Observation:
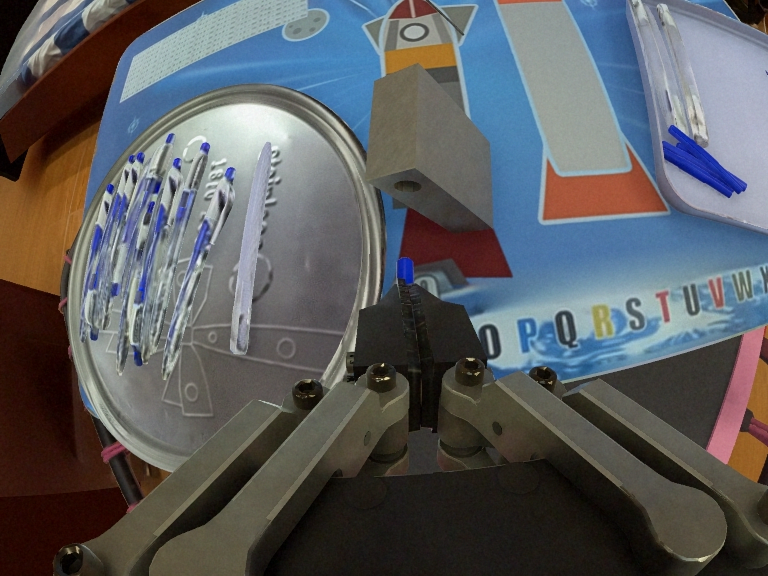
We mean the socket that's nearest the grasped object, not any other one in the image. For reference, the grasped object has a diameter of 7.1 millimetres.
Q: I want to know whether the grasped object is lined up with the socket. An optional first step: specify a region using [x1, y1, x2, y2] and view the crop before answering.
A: [330, 150, 480, 300]
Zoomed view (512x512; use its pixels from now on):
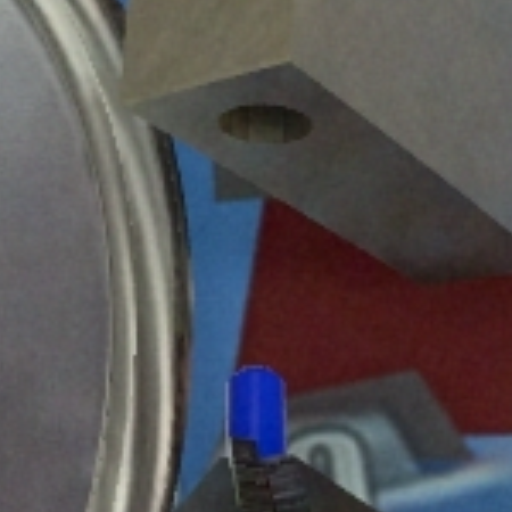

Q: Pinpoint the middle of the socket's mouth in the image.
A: [265, 124]

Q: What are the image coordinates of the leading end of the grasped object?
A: [255, 372]

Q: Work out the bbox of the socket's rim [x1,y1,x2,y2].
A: [217, 104, 313, 143]

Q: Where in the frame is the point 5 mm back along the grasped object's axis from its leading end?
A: [255, 416]

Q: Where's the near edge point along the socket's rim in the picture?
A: [266, 104]

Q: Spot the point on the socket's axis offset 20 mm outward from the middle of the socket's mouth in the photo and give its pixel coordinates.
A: [257, 297]

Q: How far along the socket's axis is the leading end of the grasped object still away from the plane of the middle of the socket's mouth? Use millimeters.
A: 27.7 mm

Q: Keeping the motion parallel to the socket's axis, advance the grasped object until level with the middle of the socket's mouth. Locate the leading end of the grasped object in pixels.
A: [266, 132]

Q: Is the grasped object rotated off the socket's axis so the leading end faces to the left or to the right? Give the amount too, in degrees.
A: left, 3°

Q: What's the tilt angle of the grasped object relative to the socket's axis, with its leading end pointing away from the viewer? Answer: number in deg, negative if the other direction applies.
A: 10

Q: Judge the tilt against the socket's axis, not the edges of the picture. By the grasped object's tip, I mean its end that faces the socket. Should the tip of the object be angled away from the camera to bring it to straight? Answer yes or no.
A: no
